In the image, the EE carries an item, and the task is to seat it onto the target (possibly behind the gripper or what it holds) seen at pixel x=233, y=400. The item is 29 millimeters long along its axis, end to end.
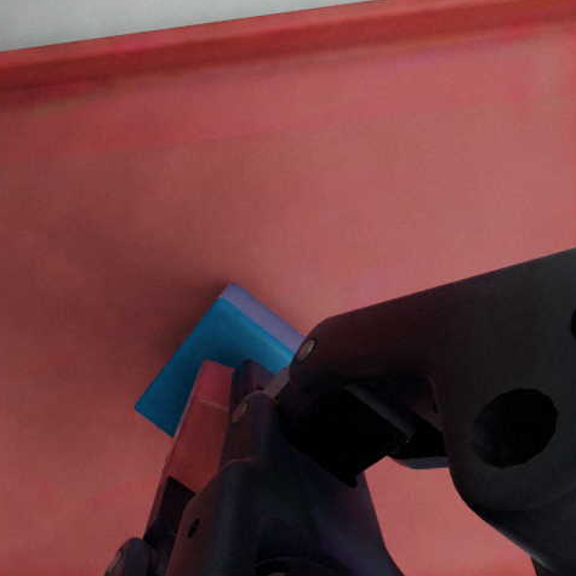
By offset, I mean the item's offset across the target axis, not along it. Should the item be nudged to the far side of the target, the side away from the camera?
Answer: No
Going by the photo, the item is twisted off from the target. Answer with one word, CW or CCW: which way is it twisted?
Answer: CCW
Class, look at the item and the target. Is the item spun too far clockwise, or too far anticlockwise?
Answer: anticlockwise
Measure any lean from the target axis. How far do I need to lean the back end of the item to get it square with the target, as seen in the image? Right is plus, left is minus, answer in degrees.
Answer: -5°
